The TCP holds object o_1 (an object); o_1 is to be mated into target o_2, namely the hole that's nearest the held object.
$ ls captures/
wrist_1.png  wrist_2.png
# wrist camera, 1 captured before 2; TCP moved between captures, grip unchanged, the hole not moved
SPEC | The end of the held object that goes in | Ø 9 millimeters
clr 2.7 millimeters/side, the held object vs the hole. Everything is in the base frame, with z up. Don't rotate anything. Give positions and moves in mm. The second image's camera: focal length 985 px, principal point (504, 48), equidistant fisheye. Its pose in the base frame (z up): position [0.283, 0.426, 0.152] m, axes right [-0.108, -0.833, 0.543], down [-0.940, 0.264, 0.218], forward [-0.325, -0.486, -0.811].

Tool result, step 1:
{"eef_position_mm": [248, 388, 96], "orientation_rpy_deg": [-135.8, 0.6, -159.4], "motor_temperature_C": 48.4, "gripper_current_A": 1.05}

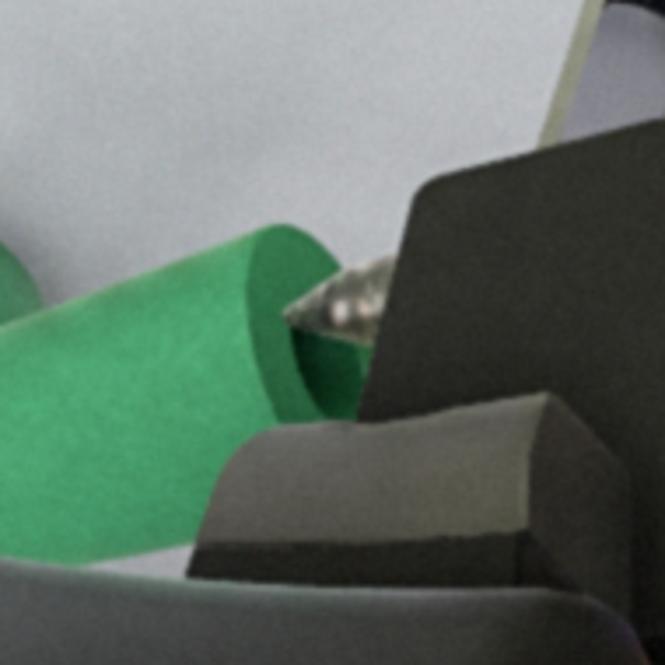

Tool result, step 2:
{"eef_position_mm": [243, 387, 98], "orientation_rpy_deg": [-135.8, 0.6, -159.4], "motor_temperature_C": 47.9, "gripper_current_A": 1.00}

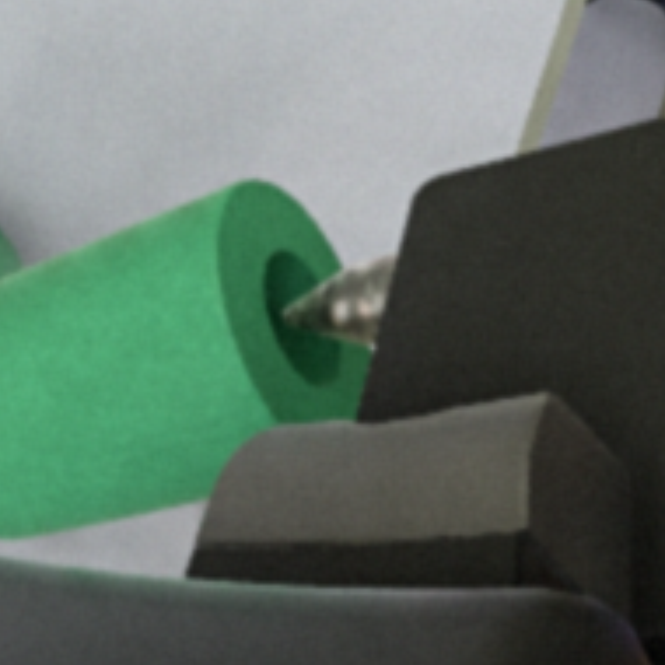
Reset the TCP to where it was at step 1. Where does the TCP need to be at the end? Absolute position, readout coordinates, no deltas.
[248, 388, 96]
